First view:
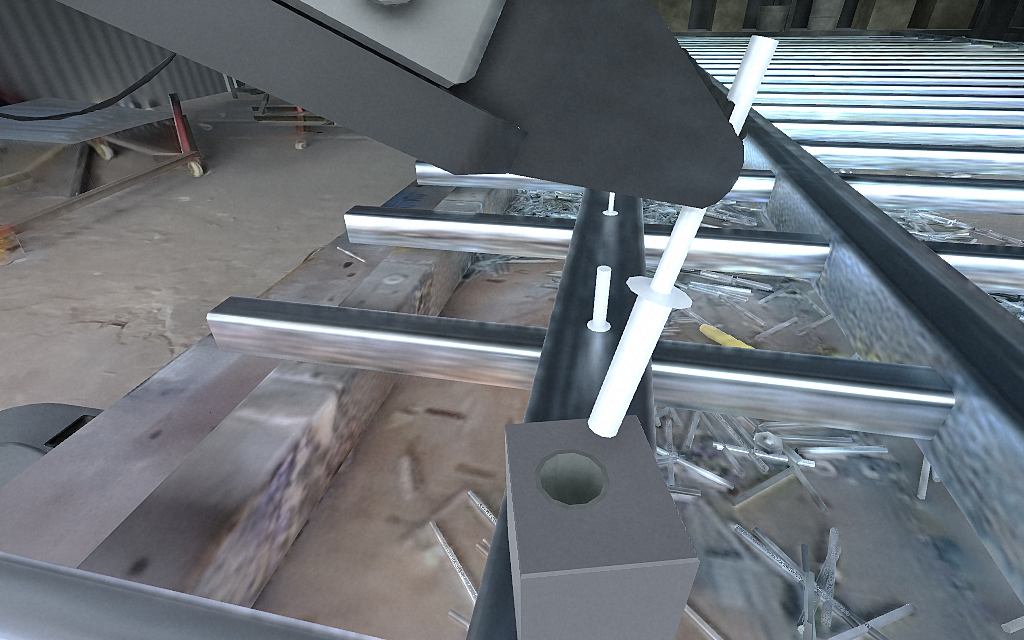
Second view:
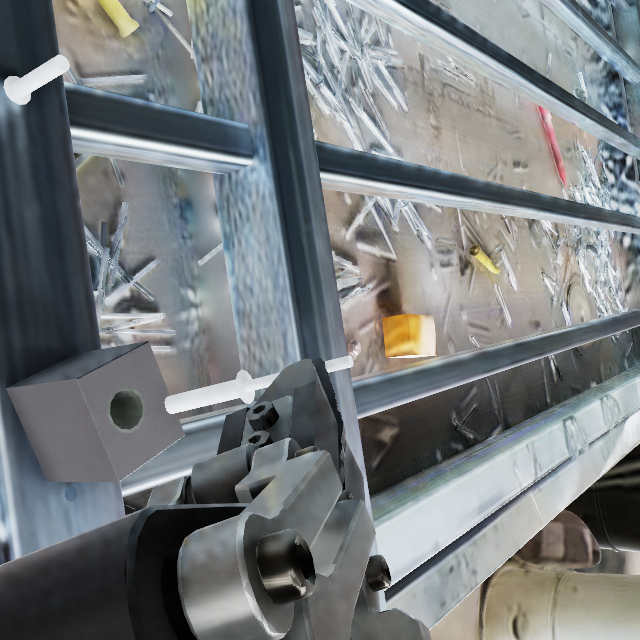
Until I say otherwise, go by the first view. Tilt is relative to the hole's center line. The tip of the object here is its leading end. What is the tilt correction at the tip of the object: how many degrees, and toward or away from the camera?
6° away from the camera
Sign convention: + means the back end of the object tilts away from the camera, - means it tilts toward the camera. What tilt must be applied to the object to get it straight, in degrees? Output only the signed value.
-6
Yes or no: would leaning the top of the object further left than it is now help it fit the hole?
yes
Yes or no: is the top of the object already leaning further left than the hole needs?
no
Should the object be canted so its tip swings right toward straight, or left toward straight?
Right
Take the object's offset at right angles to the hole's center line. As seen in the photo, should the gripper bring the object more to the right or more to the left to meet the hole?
It should bring it more to the left.
